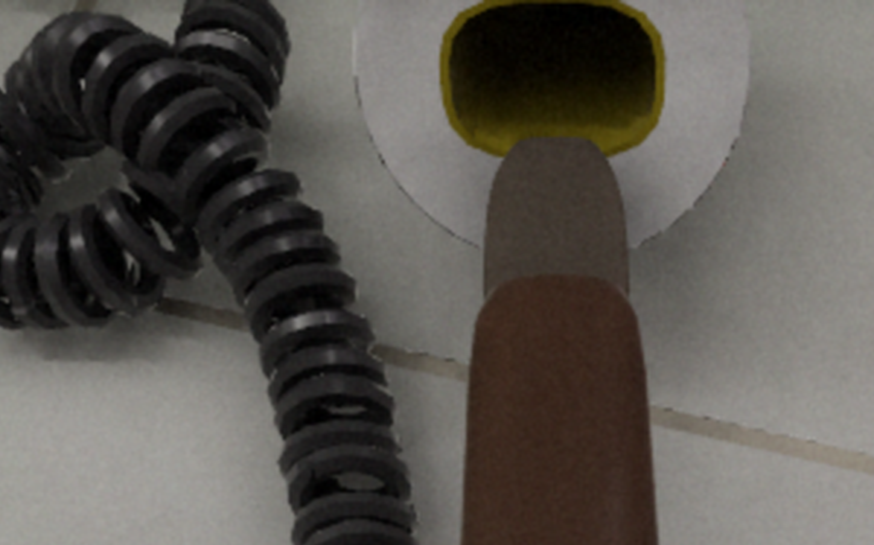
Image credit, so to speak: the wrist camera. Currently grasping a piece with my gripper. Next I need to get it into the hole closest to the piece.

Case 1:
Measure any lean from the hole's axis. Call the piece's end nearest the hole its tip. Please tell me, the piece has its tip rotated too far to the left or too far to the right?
Too far to the left.
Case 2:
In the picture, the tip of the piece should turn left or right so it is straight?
right
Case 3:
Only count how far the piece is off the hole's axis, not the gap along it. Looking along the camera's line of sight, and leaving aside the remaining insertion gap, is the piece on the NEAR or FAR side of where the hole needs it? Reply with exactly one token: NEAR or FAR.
FAR
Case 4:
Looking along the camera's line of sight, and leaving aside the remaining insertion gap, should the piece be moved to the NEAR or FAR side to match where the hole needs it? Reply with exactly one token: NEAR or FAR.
NEAR
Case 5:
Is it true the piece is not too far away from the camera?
No
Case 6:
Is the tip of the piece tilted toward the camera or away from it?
toward
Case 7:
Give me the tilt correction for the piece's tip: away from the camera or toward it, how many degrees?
Away from the camera, 18.7°
